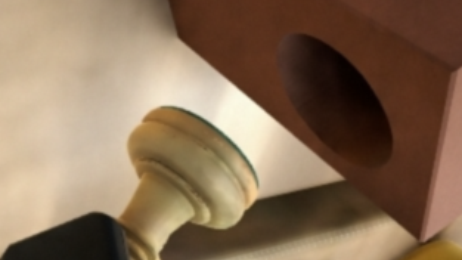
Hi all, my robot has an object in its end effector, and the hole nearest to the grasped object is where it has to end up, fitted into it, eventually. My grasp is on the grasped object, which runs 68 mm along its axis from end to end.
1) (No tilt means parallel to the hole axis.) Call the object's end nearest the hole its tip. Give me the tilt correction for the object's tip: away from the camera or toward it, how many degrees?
Toward the camera, 9°
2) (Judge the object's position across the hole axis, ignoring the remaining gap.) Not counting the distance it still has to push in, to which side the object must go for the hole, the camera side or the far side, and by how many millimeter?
To the camera side, 20 mm.
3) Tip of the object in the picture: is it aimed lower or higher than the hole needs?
higher
